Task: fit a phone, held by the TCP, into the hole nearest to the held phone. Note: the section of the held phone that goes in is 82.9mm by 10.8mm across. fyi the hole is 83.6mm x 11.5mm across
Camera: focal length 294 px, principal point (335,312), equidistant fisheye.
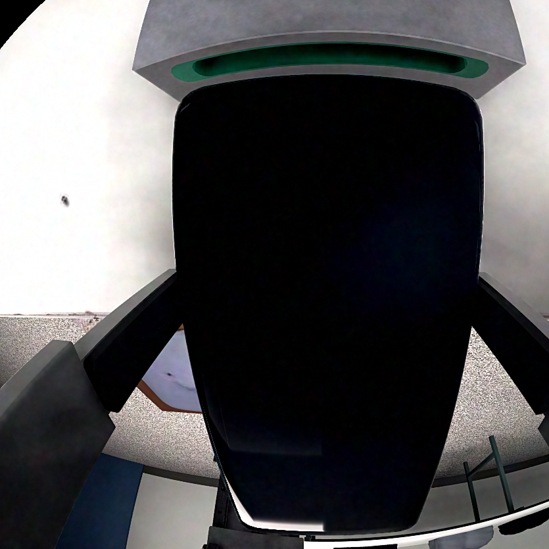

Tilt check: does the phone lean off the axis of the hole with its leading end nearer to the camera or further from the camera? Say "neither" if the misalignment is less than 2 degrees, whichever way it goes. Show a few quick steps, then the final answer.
Leading end at (328,76)
50 mm back along its center line: (327,261)
If it were straight, that would be at (330,262)
The difference has a component of 0.5 px further from the camera
At about 0.49 px/mm, that's 0.5 / 0.49 = 1.0 mm
Its back end leans asin(1.0 / 50) = 1° that way, so its leading end points nearer to the camera
Answer: neither
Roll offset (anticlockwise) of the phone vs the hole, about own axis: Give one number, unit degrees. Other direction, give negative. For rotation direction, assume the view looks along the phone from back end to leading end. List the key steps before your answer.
Across its leading end, its midline runs from (193,90) to (464,92)
Matched to the hole, that would run from (194,91) to (464,91)
So it's rolled about 1° clockwise
Answer: -1
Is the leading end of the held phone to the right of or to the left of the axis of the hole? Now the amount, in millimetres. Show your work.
Leading end at (328,76), hole at (329,53)
Gap along the axis ≈ 12.9 mm
Pushed straight in, it lands at (328,40)
Its miss has a component of 0.8 px to the left
Scale that way ≈ 3.59 px/mm
Offset = 0.8 / 3.59 = 0.2 mm
Answer: left, 0.2 mm
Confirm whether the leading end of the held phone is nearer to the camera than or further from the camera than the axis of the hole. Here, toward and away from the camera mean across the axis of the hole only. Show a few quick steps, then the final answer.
Leading end at (328,76), hole at (329,53)
Gap along the axis ≈ 12.9 mm
Pushed straight in, it lands at (328,40)
Its miss has a component of 13.6 px nearer to the camera
Scale that way ≈ 1.78 px/mm
Offset = 13.6 / 1.78 = 7.6 mm
Answer: nearer
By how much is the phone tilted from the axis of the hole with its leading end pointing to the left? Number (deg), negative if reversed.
-1
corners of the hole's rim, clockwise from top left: (186,63), (472,59), (458,75), (201,78)
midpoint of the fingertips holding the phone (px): (327,289)
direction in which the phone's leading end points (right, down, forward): [0.01, -0.95, -0.31]
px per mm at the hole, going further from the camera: 1.7
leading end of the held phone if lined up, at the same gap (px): (329,88)
